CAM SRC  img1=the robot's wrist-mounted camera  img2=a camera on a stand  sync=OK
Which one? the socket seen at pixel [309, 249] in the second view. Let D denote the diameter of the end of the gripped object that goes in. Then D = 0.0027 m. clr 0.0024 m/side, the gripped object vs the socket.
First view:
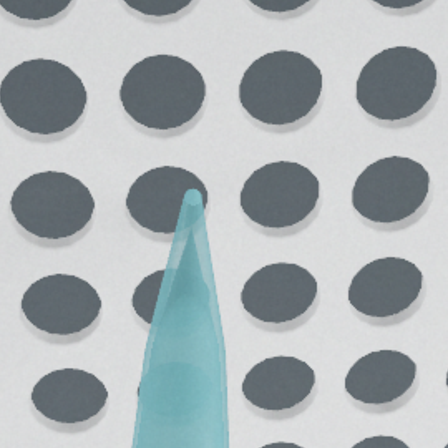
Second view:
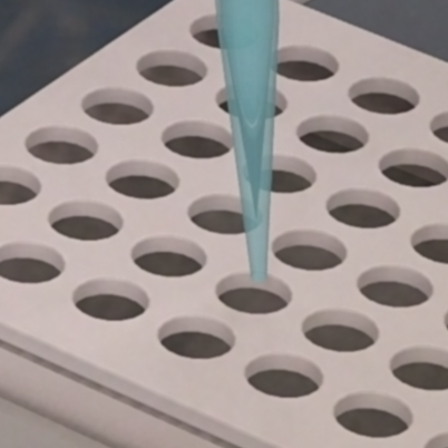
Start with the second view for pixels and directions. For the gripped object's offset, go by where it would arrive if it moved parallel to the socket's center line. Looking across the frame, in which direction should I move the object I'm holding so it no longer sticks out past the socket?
To the right.
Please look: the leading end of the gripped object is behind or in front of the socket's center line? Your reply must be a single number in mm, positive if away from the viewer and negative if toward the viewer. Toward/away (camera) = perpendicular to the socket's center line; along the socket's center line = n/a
-6.8
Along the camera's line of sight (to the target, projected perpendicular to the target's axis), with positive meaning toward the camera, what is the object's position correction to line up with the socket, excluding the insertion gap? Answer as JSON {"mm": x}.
{"mm": -6.8}
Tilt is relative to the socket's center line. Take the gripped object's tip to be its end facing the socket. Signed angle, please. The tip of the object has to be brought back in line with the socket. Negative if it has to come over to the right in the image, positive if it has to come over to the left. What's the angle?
7°
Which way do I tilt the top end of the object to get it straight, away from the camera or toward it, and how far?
Away from the camera, 3 degrees
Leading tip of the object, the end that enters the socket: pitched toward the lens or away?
Away
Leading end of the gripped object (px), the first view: (192, 197)
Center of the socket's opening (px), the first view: (281, 200)
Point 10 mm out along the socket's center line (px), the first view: (295, 252)
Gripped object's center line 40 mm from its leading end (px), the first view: (182, 407)
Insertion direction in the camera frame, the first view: [-0.14, -0.62, 0.77]
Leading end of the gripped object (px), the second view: (258, 277)
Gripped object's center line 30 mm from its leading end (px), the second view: (247, 30)
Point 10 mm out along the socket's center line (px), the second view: (318, 167)
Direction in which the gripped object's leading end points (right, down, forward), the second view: [0.06, 0.81, 0.59]
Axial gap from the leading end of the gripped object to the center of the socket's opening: 0.3 mm
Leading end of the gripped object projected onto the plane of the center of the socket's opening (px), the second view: (258, 279)
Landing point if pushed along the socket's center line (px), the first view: (192, 195)
